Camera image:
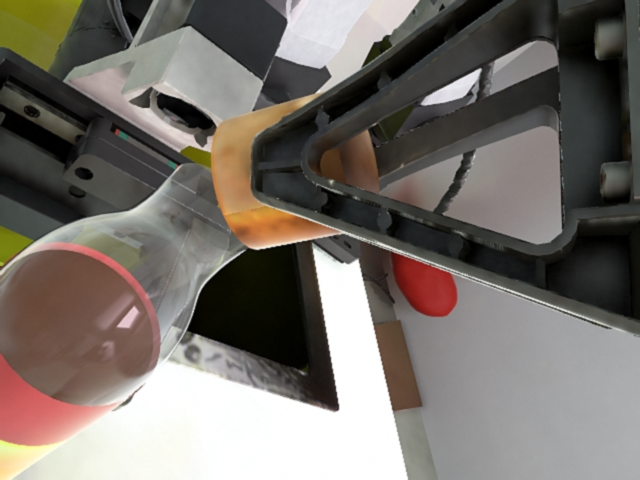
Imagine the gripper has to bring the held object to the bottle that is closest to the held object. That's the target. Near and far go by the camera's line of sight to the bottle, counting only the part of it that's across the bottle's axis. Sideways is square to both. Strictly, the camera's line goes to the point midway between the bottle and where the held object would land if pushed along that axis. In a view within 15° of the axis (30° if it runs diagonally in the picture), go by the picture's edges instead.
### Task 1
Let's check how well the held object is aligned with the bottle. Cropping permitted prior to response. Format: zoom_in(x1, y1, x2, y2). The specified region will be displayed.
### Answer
zoom_in(80, 40, 390, 350)
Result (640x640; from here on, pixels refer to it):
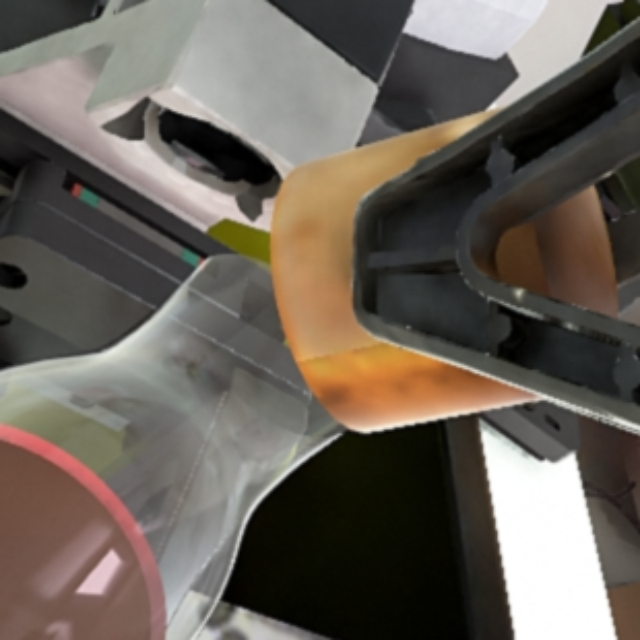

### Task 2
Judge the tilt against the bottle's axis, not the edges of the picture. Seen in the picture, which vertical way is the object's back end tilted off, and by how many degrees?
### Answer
Down, 24°

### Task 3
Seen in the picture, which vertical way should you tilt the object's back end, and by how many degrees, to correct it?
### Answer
Up, 24°

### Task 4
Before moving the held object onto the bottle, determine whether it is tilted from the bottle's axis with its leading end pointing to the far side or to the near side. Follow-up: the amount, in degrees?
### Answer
1° to the near side

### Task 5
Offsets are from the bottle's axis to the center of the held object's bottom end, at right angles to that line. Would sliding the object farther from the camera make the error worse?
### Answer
Yes

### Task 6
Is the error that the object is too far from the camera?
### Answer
Yes

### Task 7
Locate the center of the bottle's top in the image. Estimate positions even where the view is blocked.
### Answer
[279, 343]

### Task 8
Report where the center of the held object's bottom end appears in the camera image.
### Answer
[346, 297]

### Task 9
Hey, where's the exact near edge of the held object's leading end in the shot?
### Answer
[289, 348]

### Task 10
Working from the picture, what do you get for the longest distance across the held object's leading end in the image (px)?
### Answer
276

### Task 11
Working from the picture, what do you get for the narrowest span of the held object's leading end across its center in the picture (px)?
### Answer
124

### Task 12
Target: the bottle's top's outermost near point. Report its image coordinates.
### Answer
[228, 387]

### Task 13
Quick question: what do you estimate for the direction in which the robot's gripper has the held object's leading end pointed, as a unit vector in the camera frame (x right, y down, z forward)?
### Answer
[-0.92, 0.17, 0.35]

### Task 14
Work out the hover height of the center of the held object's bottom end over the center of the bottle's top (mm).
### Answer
10

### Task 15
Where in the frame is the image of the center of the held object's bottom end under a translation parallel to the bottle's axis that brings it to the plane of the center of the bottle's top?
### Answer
[292, 343]

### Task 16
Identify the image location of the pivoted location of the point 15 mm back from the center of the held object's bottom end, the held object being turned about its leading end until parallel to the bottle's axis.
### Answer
[434, 221]

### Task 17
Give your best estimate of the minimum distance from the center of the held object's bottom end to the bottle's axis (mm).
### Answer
2
